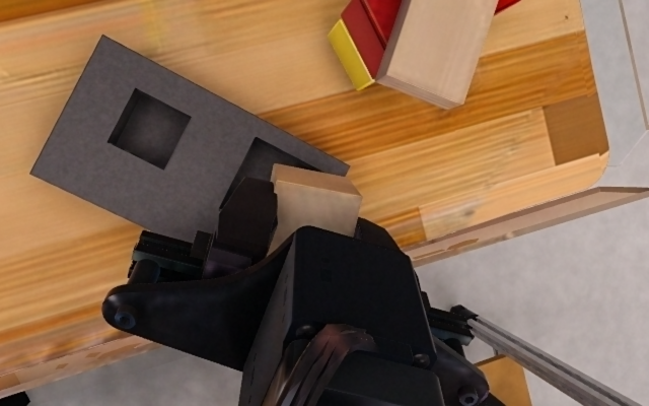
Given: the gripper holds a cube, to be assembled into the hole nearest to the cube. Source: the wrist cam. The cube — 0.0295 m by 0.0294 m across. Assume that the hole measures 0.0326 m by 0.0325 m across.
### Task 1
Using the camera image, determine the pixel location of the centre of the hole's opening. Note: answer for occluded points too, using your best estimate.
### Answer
[273, 192]
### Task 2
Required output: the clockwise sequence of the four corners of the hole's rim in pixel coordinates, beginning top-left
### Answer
[255, 136], [327, 174], [291, 246], [217, 210]
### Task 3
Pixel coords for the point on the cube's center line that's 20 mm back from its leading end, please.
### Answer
[308, 222]
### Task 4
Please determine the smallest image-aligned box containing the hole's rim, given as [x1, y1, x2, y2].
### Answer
[217, 136, 327, 246]
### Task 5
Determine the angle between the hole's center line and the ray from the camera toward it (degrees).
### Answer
6°
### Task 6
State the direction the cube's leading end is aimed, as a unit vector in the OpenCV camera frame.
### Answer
[-0.12, -0.26, 0.96]
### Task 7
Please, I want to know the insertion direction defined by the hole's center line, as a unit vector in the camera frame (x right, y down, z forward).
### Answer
[-0.18, -0.05, 0.98]
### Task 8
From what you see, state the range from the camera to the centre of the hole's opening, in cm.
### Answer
22.0 cm
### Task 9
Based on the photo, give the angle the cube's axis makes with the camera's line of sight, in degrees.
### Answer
16°
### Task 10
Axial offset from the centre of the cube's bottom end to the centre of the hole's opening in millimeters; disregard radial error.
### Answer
Unclear from nearly end-on: roughly 0 to 18 mm. A side view would help.
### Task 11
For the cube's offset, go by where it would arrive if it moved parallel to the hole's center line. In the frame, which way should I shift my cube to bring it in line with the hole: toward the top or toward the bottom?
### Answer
top
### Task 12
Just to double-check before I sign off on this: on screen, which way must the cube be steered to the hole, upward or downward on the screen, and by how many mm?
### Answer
Upward, 5.6 mm
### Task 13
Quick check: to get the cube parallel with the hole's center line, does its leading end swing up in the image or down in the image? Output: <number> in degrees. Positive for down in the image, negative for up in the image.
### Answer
12
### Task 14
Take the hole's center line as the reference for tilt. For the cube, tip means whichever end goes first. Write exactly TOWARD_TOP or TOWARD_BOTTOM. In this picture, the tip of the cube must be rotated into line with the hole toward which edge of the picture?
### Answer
TOWARD_BOTTOM
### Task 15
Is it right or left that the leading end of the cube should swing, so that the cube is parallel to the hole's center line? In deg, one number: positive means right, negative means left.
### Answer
-4
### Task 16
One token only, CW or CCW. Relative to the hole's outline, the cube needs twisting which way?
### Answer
CW
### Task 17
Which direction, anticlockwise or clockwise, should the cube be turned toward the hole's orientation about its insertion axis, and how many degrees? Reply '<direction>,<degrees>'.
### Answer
clockwise,16
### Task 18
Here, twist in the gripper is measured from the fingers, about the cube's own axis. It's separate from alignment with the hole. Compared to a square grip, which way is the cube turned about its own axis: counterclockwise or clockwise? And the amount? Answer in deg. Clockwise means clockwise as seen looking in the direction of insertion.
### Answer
Counterclockwise, 6°
